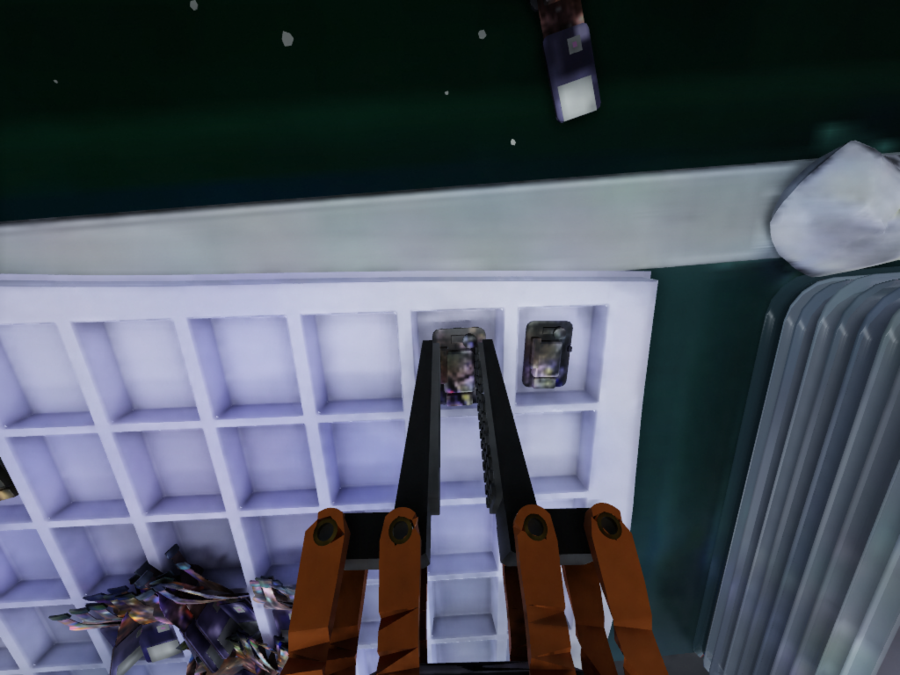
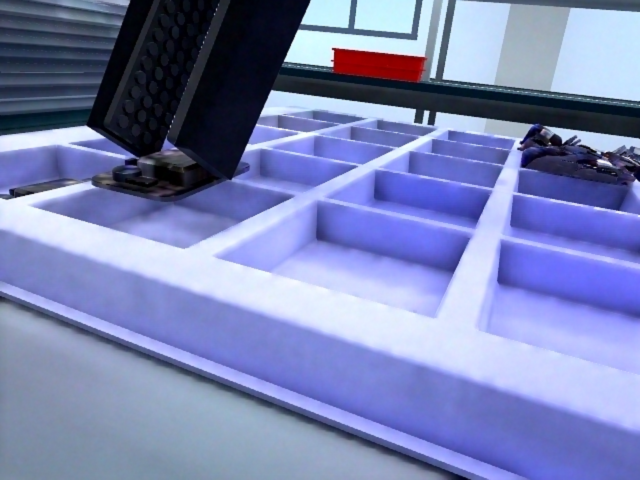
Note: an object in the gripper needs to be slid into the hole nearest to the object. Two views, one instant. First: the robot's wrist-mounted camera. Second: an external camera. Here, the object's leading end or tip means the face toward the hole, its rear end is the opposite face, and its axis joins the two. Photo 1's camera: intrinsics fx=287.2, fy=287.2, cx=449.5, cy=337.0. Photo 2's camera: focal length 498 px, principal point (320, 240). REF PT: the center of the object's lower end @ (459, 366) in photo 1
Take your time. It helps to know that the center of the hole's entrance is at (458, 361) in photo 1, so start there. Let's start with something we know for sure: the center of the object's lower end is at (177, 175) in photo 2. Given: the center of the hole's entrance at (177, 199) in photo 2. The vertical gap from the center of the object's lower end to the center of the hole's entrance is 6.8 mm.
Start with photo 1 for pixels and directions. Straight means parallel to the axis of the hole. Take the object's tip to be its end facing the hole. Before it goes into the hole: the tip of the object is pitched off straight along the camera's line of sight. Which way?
Away from the lens

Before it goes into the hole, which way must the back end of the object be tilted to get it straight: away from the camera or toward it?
The back end must be tilted 3° away from the camera.

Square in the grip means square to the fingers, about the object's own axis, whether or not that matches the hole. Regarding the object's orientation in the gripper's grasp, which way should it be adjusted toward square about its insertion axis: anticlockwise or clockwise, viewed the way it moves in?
Clockwise

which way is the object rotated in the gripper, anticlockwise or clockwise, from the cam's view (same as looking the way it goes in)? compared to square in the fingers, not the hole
anticlockwise

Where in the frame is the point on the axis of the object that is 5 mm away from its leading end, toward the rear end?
(460, 369)

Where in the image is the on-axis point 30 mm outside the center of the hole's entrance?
(463, 385)

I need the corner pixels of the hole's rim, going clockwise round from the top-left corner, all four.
(410, 310), (504, 307), (502, 407), (416, 410)

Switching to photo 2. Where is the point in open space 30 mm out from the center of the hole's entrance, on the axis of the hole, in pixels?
(177, 87)

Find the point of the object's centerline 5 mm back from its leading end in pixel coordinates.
(176, 157)

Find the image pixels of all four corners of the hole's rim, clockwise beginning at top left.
(26, 204), (172, 169), (296, 195), (184, 248)

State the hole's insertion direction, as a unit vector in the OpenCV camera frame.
[-0.10, 0.93, 0.34]

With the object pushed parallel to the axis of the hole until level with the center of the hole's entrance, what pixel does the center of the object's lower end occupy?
(177, 199)

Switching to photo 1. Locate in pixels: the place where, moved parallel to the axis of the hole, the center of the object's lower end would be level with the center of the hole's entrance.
(458, 361)
